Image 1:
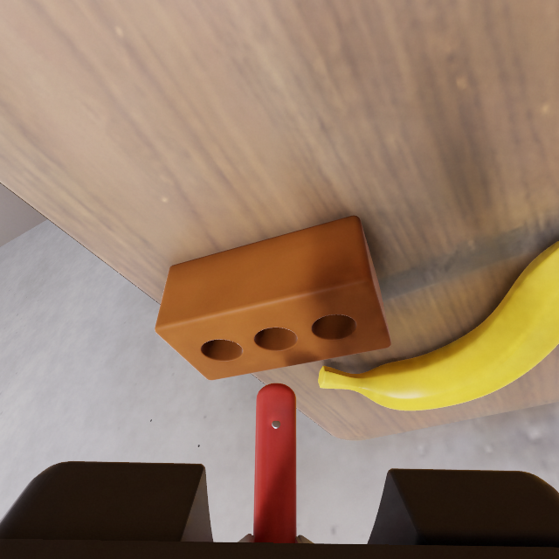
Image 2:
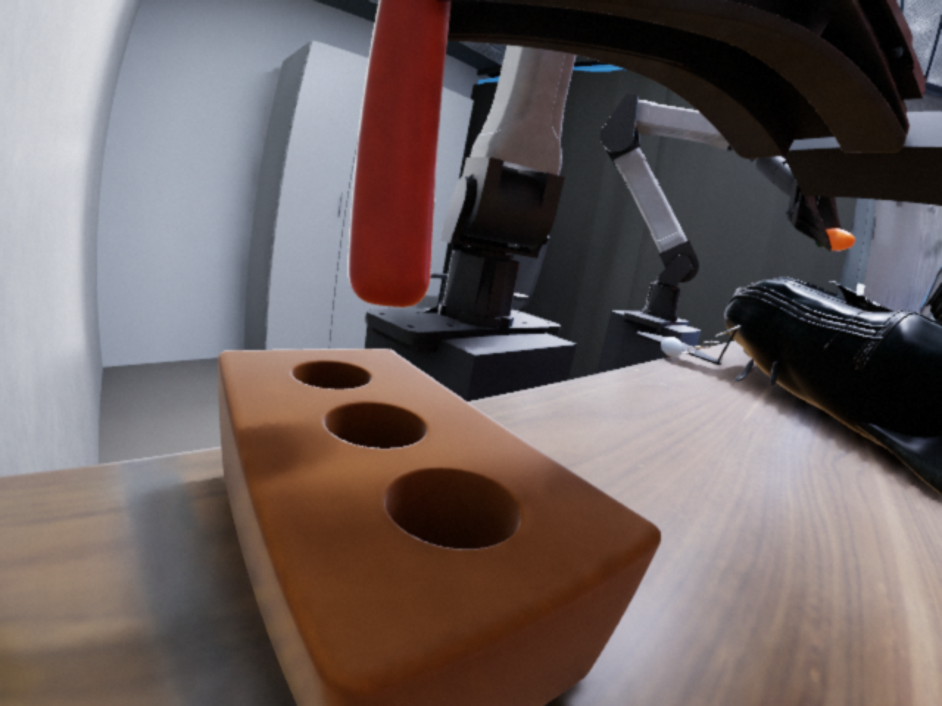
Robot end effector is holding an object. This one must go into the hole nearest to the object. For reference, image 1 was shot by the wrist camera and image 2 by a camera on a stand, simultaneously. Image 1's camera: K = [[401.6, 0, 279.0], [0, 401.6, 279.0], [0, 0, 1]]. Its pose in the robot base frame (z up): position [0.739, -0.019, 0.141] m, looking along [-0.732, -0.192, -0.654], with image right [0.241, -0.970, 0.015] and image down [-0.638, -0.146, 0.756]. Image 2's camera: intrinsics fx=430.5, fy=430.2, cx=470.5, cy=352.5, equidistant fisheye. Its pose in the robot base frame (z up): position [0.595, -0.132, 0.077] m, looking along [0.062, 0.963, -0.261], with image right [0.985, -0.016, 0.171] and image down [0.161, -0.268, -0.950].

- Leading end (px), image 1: [276, 385]
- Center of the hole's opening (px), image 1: [275, 339]
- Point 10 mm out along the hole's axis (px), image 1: [276, 358]
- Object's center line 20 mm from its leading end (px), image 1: [275, 433]
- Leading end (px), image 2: [389, 305]
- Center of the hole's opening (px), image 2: [375, 423]
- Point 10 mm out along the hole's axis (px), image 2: [380, 374]
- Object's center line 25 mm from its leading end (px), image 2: [402, 164]
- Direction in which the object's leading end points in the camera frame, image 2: [-0.11, 0.96, 0.26]
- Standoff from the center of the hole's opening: 23.1 mm
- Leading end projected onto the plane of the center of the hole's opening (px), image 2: [375, 423]
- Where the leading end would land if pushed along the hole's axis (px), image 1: [275, 339]
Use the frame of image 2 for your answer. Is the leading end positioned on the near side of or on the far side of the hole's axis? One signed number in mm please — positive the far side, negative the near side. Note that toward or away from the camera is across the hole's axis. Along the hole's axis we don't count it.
0.0
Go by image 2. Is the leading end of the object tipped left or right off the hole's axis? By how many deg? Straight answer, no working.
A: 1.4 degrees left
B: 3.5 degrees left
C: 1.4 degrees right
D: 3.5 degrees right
D
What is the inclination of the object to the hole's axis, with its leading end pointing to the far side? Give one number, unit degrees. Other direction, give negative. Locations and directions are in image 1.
-3.4
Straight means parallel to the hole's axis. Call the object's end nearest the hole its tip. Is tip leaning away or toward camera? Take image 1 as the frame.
toward
